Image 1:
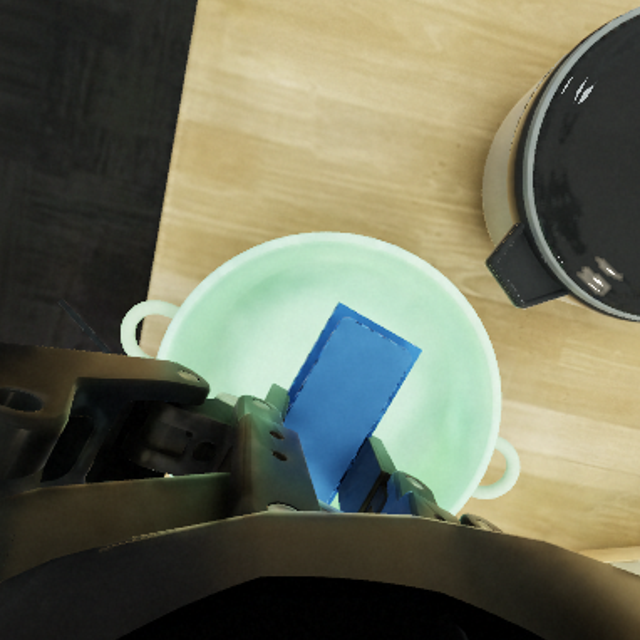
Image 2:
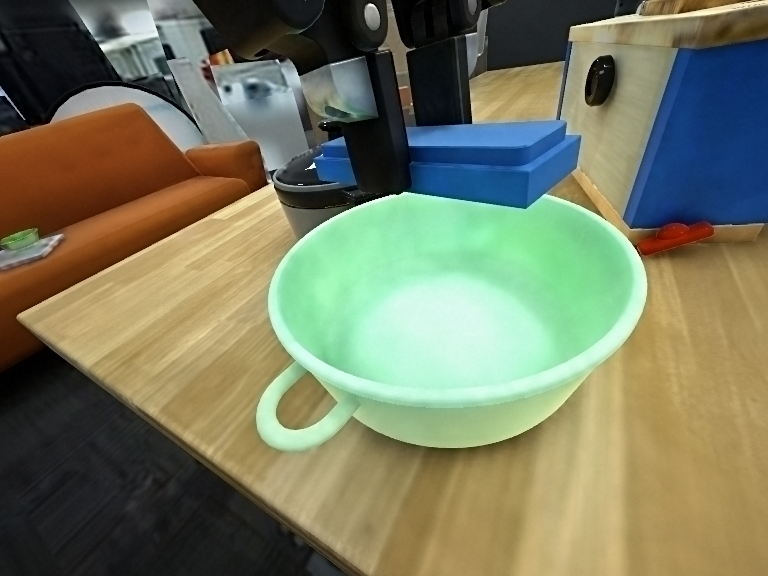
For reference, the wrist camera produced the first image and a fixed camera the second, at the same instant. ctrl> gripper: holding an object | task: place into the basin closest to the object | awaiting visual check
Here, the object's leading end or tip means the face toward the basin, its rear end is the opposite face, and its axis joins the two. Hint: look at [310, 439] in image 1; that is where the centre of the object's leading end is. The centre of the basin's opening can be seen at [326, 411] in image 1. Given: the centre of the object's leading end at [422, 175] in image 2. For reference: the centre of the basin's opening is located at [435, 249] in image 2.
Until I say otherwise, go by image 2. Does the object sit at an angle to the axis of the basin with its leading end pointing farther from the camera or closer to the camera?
closer

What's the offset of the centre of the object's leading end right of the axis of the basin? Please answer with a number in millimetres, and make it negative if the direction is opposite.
-3

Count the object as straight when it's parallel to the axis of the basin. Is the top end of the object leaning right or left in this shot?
Left.

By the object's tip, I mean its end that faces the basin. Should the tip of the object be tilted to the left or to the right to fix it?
The tip should be tilted to the left.

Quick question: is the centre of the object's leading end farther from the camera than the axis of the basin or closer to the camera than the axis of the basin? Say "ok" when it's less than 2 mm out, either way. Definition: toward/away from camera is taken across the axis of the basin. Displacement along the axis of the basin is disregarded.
closer

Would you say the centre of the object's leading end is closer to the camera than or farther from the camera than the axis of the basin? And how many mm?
closer, 5 mm

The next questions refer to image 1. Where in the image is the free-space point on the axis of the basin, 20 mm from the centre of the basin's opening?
[326, 428]

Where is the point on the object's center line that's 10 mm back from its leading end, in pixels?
[309, 450]

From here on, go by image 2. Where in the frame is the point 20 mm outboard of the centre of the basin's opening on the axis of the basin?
[432, 208]

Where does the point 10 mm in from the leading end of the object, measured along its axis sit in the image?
[418, 147]

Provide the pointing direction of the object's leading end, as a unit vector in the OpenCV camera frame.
[0.19, 0.80, 0.57]

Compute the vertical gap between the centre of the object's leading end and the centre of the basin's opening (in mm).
36 mm

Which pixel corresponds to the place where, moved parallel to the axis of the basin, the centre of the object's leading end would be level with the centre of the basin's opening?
[428, 256]

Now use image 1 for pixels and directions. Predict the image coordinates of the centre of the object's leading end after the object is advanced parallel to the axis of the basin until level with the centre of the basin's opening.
[313, 407]

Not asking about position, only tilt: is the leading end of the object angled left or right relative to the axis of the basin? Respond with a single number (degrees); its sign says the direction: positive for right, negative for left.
-1

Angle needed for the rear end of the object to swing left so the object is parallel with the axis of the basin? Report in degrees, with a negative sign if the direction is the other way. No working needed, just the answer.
1
